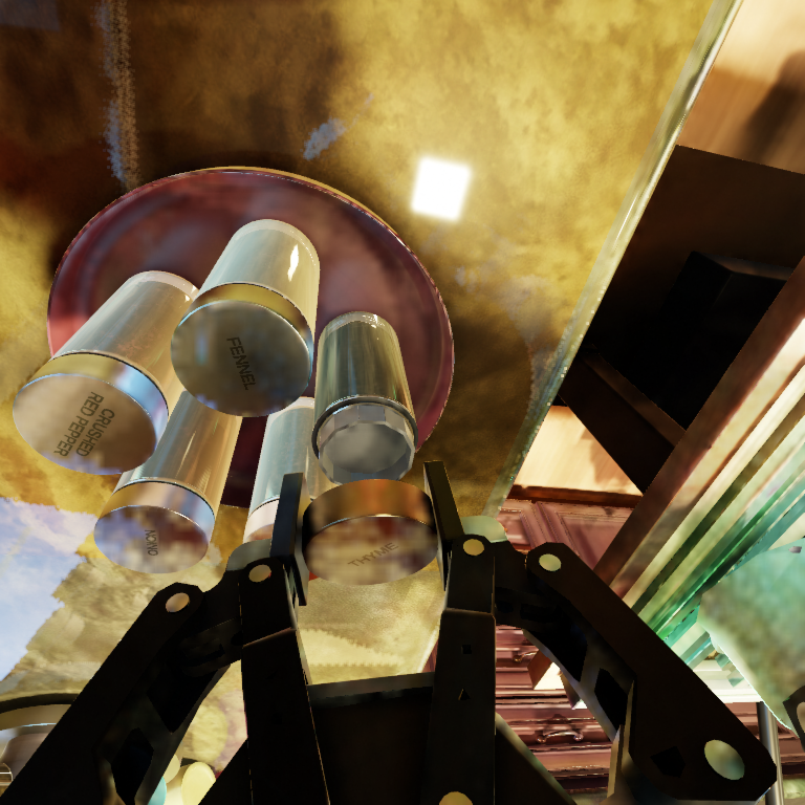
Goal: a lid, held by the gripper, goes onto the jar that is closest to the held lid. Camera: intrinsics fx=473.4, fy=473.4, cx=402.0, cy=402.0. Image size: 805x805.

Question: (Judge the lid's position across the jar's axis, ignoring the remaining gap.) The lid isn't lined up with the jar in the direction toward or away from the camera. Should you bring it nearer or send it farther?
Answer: Farther
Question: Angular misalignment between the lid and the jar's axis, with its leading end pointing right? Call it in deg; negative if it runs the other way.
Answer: -1
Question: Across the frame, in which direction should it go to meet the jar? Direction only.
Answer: right
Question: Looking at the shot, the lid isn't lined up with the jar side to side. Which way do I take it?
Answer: Right
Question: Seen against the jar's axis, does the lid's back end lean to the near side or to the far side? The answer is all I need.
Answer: Far side
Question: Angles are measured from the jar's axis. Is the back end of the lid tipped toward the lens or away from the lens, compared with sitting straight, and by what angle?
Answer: Away from the lens, 9°
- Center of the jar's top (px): (366, 457)
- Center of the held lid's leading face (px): (369, 518)
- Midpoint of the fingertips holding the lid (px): (368, 486)
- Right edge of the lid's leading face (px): (434, 511)
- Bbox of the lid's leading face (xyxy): [302, 478, 434, 551]
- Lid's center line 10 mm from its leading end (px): (371, 546)
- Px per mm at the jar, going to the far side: 1.9
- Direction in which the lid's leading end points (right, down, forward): [-0.12, -0.70, 0.71]
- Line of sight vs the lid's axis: 58°
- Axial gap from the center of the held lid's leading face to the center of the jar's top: 32.2 mm
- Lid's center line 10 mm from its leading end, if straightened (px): (371, 543)
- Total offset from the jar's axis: 2.5 mm
